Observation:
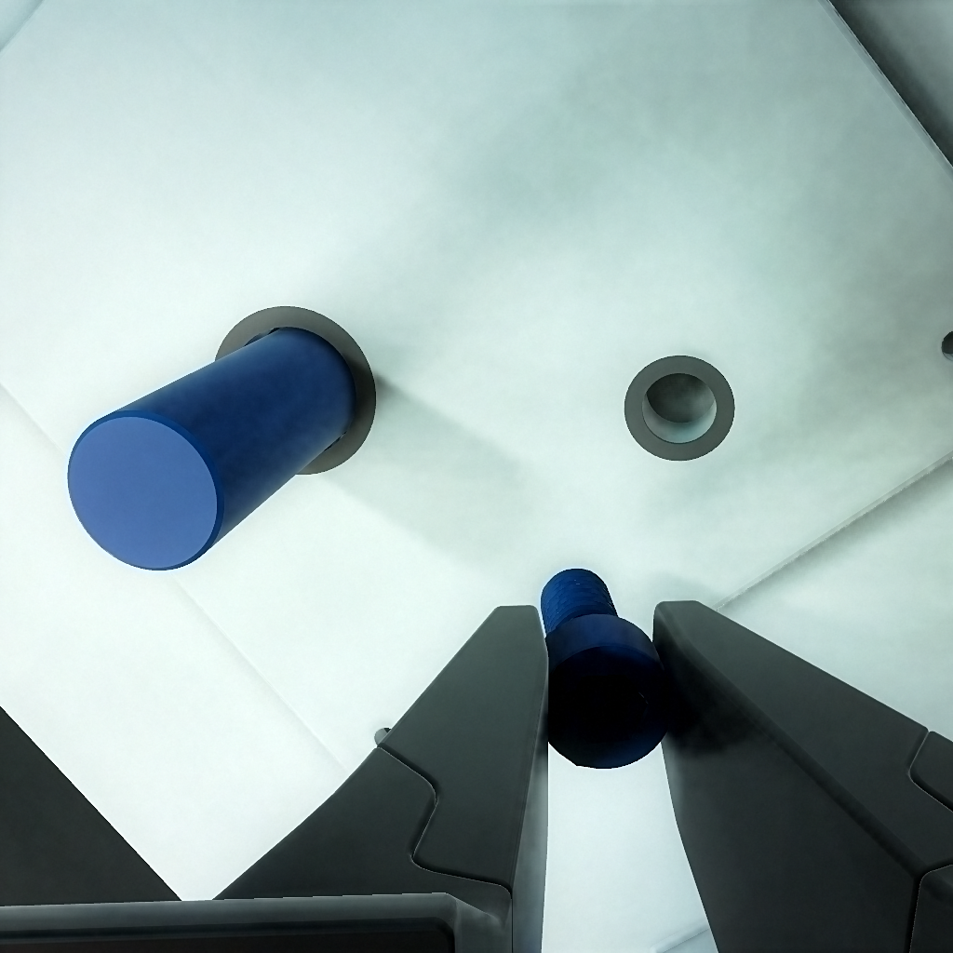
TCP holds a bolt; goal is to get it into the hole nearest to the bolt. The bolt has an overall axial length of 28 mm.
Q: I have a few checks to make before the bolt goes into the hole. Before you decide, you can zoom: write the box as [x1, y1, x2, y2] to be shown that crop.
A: [360, 290, 860, 790]
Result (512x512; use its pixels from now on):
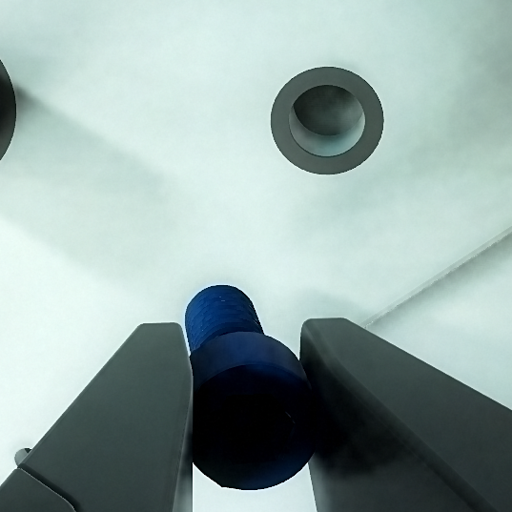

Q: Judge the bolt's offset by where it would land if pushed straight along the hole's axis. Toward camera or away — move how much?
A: 22 mm toward the camera.
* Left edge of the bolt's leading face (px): (184, 310)
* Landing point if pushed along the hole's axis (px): (231, 273)
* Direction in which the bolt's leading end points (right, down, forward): [-0.02, -0.25, 0.97]
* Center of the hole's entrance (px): (326, 121)

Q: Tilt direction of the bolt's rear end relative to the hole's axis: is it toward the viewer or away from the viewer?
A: Toward
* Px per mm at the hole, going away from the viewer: 8.3

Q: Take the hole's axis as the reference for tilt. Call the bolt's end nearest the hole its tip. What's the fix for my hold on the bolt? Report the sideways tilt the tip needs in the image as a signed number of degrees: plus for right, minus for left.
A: 12°
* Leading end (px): (219, 316)

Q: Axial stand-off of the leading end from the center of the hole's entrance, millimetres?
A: Can't tell exactly from nearly end-on: roughly 10 to 25 mm. A look from the side would help.
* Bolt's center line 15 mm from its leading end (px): (234, 369)
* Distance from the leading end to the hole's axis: 23 mm
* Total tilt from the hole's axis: 13°
